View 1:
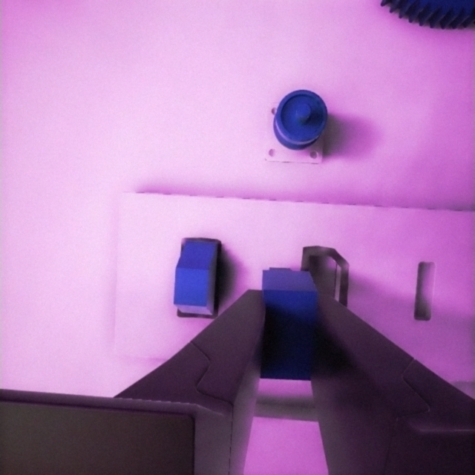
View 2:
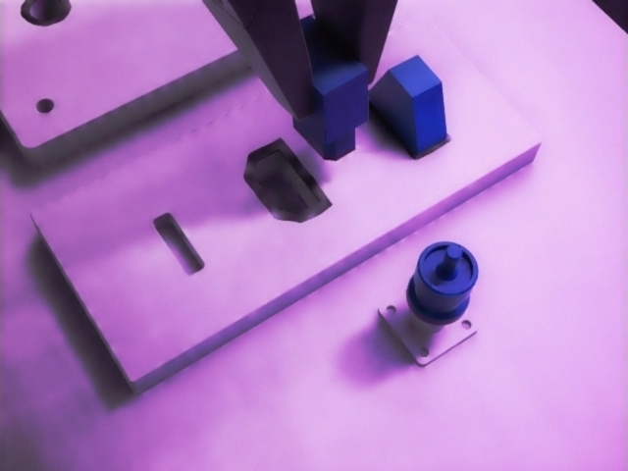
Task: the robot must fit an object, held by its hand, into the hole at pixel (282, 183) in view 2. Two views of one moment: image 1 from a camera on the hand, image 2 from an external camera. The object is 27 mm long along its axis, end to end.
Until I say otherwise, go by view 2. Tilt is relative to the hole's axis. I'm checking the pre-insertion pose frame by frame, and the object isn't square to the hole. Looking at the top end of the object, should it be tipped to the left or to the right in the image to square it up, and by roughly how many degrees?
To the right, about 5°

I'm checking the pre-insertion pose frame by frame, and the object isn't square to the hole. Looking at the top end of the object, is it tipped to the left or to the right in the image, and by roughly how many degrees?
To the left, about 5°

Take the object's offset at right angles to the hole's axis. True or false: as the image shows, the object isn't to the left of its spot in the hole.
True

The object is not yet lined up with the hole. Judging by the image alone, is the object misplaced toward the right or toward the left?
Toward the right

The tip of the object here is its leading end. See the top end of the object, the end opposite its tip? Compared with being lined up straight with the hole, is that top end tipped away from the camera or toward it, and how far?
Away from the camera, 5 degrees.

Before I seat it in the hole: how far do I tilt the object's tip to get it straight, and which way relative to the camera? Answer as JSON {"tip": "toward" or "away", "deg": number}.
{"tip": "away", "deg": 5}

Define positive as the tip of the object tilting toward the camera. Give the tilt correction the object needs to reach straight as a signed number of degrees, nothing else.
-5

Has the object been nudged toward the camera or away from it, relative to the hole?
Away from it
